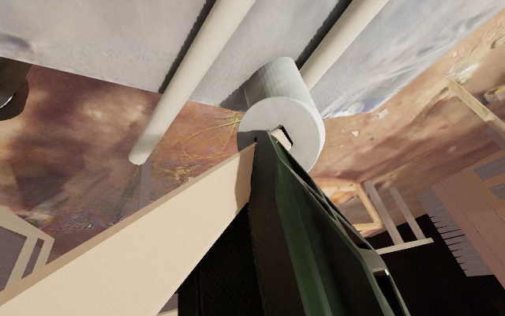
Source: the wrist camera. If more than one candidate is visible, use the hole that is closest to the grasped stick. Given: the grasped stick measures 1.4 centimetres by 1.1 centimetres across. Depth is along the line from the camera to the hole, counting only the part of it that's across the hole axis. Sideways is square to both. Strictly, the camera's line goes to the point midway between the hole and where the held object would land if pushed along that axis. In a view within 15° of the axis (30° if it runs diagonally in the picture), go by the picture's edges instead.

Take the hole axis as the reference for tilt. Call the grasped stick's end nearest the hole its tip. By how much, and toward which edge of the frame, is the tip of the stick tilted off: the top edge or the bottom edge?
4° toward the top edge

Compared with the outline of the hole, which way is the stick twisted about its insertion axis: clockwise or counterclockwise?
It's twisted counterclockwise.

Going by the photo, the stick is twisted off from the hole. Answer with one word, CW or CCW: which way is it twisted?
CCW

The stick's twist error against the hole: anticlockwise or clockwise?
The twist error is anticlockwise.

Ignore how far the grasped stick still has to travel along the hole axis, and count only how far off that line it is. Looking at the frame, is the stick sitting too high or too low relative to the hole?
Too low
